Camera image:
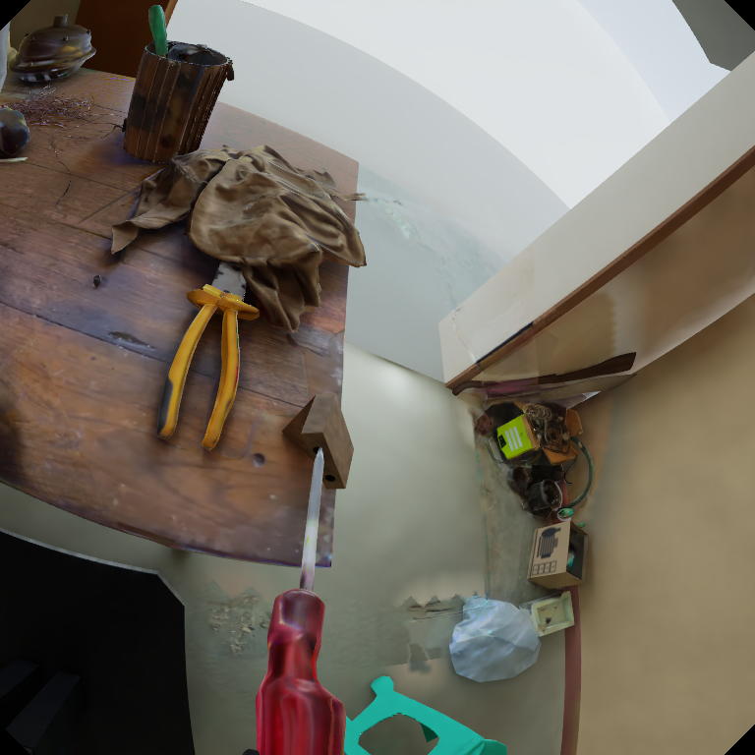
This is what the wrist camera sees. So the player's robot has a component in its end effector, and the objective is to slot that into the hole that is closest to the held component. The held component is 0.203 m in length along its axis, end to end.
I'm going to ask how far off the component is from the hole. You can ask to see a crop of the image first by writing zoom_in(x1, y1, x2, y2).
zoom_in(260, 400, 360, 500)
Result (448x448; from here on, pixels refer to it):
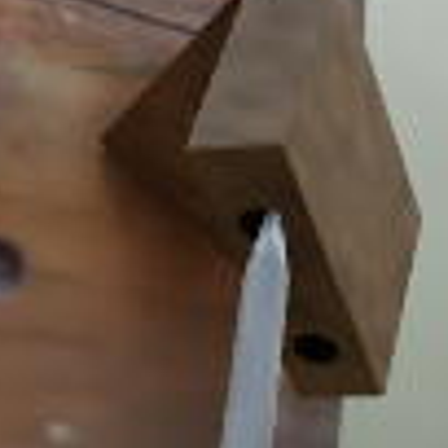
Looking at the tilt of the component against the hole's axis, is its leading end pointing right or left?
left
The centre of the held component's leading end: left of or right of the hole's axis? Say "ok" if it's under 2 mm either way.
ok
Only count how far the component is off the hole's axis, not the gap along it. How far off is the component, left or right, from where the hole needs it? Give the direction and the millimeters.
1.1 mm right
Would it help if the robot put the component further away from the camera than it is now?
Yes
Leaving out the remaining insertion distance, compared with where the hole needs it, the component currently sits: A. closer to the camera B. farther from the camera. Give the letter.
A
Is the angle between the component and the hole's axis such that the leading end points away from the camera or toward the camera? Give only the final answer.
away
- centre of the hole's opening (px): (262, 226)
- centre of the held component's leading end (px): (273, 217)
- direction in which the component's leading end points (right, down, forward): [-0.04, -0.45, 0.89]
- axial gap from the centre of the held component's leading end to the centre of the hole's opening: 2.5 mm
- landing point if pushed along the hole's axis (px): (277, 204)
